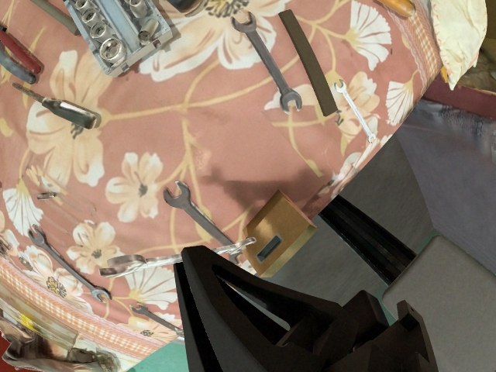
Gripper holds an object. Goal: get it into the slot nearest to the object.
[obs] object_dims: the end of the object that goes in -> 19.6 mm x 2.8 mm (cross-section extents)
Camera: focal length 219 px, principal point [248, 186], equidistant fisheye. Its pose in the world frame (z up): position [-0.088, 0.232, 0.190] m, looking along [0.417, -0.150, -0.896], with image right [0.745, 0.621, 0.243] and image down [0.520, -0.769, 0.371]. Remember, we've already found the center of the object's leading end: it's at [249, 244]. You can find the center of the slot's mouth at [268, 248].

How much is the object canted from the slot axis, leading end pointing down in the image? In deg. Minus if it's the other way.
-14
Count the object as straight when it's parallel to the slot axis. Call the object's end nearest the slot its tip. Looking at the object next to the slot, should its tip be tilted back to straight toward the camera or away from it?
Its tip should be tilted back toward the camera.
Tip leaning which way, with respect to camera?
Away from the camera.
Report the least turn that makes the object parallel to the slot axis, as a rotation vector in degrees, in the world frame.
[-4, -12, -8]
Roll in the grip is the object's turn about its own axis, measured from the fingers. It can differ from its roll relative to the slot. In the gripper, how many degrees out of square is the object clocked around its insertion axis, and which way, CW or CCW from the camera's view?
16° CW
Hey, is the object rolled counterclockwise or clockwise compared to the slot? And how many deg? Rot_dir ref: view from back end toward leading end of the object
16° clockwise
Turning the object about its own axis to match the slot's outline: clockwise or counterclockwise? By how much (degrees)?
16° counterclockwise
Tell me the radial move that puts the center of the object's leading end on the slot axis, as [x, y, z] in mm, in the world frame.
[0.2, 0.2, 0.4]
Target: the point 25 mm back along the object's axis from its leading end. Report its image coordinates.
[227, 249]
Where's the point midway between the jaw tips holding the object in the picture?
[187, 253]
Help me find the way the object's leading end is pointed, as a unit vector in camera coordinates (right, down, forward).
[0.53, 0.10, 0.84]
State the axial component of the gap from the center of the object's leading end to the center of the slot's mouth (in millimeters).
26.2
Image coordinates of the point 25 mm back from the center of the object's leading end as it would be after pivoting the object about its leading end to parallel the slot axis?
[226, 238]
